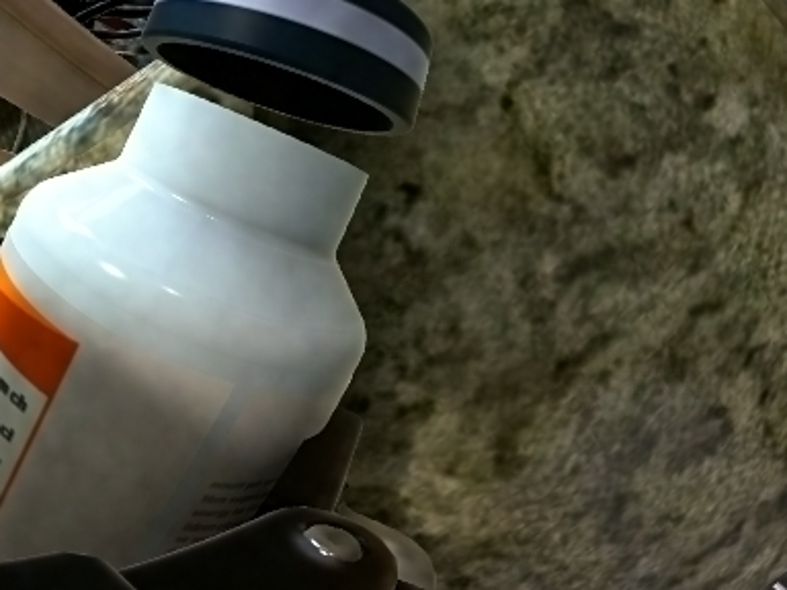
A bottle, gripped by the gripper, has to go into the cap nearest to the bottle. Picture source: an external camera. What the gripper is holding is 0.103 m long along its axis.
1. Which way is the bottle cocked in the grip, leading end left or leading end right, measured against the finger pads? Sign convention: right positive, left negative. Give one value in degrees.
0

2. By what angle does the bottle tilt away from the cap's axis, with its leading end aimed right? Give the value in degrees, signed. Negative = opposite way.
5

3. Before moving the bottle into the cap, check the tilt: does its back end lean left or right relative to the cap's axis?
Left

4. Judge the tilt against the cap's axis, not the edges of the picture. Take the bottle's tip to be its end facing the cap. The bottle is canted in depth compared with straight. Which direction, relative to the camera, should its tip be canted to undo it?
Away from the camera

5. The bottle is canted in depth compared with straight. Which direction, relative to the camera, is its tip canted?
Toward the camera
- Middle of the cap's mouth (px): (273, 92)
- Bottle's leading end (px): (260, 132)
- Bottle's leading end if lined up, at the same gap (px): (259, 132)
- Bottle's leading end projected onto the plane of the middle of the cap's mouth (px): (274, 91)
